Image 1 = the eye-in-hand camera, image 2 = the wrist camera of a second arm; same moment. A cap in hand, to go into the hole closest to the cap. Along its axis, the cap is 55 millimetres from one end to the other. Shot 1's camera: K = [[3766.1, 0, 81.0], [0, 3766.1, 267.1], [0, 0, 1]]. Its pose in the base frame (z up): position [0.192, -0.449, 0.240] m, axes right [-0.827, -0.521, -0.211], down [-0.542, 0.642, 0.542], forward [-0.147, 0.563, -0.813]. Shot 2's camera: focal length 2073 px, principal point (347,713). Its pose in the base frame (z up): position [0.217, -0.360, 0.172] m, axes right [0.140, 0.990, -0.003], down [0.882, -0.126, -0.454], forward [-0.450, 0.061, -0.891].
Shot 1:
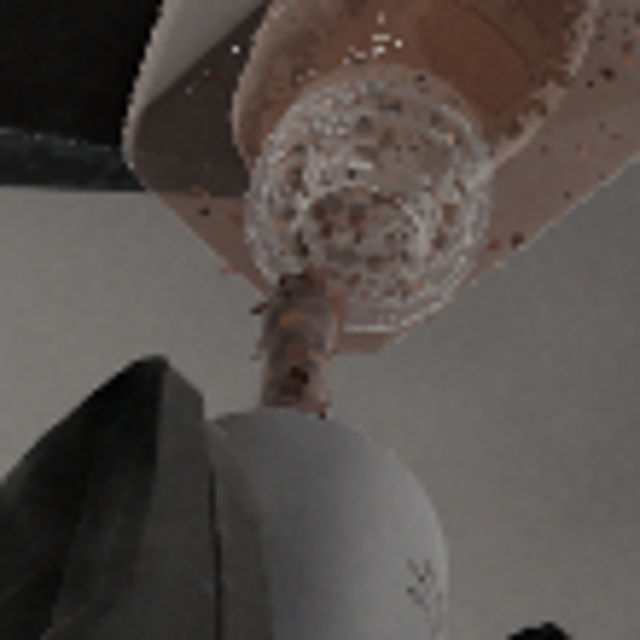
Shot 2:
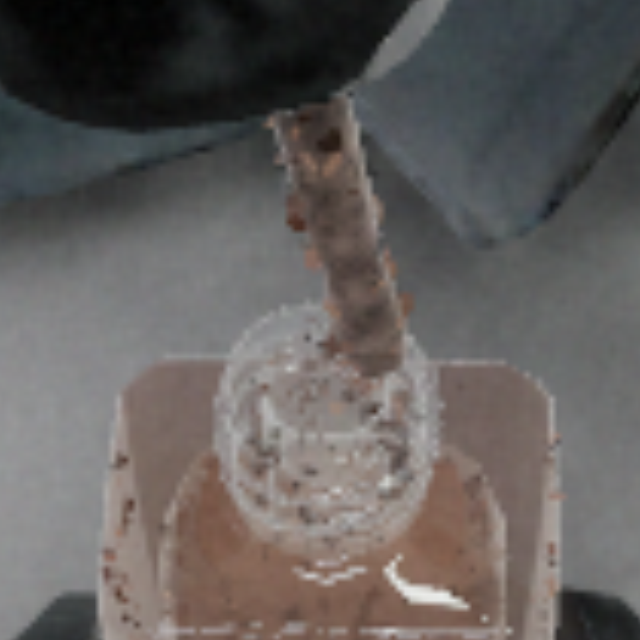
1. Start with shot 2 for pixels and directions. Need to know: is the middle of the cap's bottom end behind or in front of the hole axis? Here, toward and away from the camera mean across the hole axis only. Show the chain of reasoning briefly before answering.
Shot 2: leading end at (371,357), hole at (325,380)
Shot 1: leading end at (307,295), hole at (357,245)
Let g be the gap along the axis, d the offset away from shot 2's camera, and s the offset to the right in shot 2
s ≈ 2.3 mm
In shot 2 it looks 1.1 mm out along the axis: 0.59 g + 0.81 d - 0.01 s = 1.1
In shot 1 it looks -1.7 mm across the axis (right is positive): 0.87 d - 0.49 s = -1.7
Solving: g = 2.8 mm, d = -0.7 mm
Final answer: in front

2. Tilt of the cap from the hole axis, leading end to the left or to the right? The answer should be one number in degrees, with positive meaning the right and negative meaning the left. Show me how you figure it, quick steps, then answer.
Leading end at (371,357)
10 mm back along its center line: (335,226)
If it were straight, that would be at (372,224)
The difference has a component of 37.6 px to the left
At about 21.86 px/mm, that's 37.6 / 21.86 = 1.7 mm
Its tail end leans asin(1.7 / 10) = 10° that way, so its leading end points to the right
Final answer: +10

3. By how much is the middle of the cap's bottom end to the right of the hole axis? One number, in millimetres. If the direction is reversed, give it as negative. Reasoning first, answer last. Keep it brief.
Leading end at (371,357), hole at (325,380)
Gap along the axis ≈ 2.8 mm
Pushed straight in, it lands at (370,389)
Its miss has a component of 45.4 px to the right
Scale that way ≈ 19.5 px/mm
Offset = 45.4 / 19.5 = 2.3 mm
Final answer: +2.3
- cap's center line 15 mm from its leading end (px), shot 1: (293,441)
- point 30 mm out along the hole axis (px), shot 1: (251,620)
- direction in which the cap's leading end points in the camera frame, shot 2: [0.17, 0.45, 0.88]
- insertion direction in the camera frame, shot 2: [0.00, 0.45, 0.89]
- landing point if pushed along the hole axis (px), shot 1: (316,264)

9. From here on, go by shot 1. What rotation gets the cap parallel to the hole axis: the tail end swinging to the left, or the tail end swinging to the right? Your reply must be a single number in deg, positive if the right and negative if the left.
-5

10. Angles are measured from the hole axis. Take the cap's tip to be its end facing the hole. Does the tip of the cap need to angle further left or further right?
Further right
